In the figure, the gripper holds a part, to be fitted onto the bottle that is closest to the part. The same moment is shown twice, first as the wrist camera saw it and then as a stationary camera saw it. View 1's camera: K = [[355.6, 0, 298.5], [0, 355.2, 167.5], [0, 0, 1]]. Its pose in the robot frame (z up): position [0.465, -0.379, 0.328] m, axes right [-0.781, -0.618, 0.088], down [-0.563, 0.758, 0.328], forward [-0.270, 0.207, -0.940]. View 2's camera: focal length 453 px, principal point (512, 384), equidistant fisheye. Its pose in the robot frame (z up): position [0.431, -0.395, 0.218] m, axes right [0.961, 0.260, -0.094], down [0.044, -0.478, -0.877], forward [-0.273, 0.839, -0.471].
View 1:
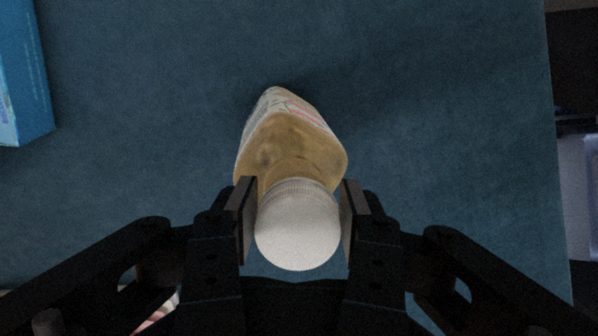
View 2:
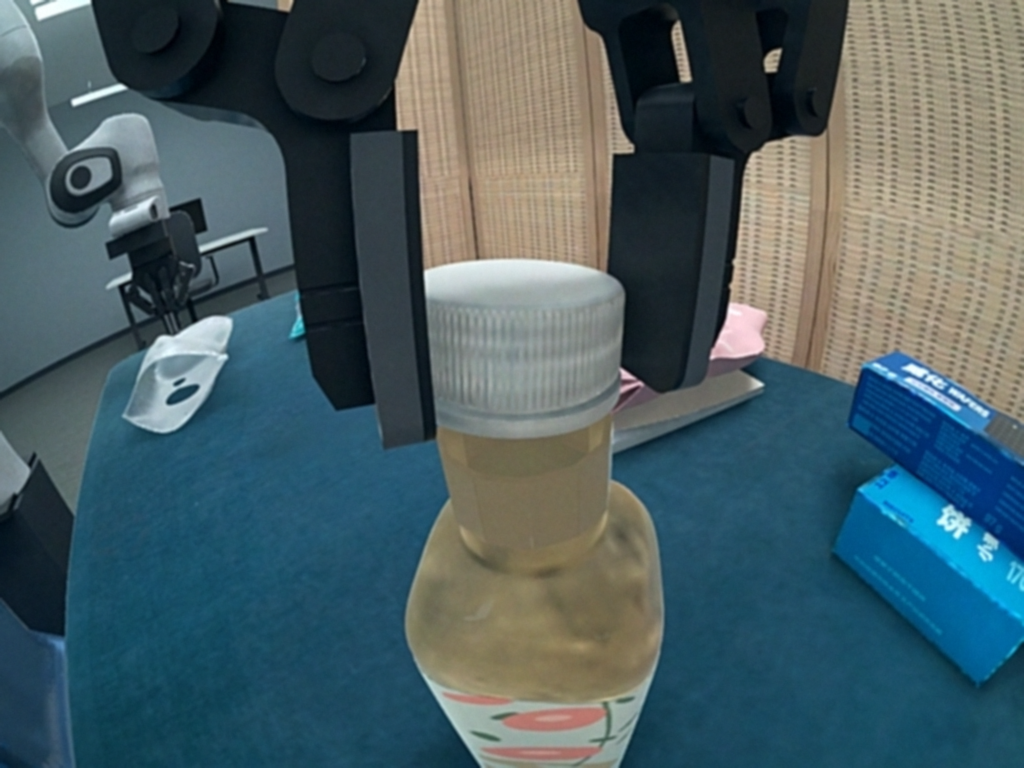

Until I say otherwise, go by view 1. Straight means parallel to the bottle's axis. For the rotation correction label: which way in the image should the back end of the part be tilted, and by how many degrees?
Right, 6°
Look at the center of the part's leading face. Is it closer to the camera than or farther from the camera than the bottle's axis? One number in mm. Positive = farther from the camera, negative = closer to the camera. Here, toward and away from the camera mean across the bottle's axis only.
3.1
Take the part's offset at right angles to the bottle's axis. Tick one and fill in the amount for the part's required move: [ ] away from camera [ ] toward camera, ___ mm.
Toward camera, 3.1 mm
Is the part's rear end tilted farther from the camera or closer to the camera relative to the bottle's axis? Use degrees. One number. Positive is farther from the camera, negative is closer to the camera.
-1
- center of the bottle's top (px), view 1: (296, 201)
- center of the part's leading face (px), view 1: (298, 214)
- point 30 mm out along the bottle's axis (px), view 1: (303, 233)
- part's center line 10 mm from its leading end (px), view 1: (297, 225)
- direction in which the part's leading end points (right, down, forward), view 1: [0.02, -0.33, 0.95]
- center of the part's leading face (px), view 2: (513, 381)
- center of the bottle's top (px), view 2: (523, 424)
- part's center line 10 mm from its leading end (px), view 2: (513, 327)
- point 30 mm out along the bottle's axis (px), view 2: (507, 258)
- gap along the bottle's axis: 7.5 mm
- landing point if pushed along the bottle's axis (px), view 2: (516, 416)
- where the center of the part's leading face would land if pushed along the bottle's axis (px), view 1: (296, 207)
